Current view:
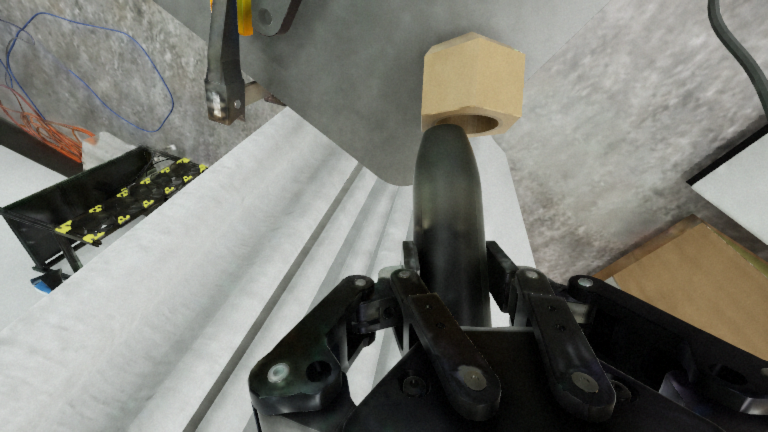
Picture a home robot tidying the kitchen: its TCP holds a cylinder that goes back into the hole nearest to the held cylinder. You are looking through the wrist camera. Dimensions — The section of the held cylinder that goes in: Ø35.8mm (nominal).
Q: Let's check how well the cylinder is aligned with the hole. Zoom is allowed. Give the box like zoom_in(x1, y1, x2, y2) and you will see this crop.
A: zoom_in(290, 50, 590, 350)
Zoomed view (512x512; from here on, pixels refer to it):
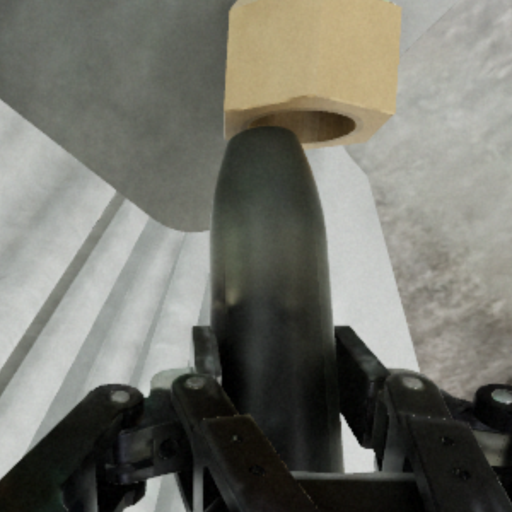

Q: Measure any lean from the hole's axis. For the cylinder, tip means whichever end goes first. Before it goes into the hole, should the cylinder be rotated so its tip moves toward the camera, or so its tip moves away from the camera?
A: It should be rotated so its tip moves toward the camera.

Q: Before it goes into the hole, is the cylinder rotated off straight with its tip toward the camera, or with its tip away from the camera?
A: It's rotated with its tip away from the camera.

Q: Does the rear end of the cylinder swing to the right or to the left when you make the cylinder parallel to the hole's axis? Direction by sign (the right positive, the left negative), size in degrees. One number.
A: -6

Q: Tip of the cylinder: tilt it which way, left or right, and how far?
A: 6° to the right

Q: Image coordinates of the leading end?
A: [261, 141]

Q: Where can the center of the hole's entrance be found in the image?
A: [300, 128]

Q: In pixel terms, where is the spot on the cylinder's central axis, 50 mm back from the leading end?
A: [268, 279]

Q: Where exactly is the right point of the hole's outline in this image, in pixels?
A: [355, 127]

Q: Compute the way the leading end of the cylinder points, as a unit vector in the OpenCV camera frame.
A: [0.00, -0.98, 0.21]

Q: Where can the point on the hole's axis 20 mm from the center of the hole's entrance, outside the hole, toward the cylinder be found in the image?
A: [297, 185]

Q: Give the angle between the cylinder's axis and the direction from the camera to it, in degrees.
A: 62°

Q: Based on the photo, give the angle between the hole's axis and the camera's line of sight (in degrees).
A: 73°

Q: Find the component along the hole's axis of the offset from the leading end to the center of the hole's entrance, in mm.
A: 5.2 mm

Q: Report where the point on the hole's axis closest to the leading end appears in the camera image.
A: [299, 143]

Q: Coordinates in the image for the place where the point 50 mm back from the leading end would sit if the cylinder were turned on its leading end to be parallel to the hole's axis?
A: [253, 282]
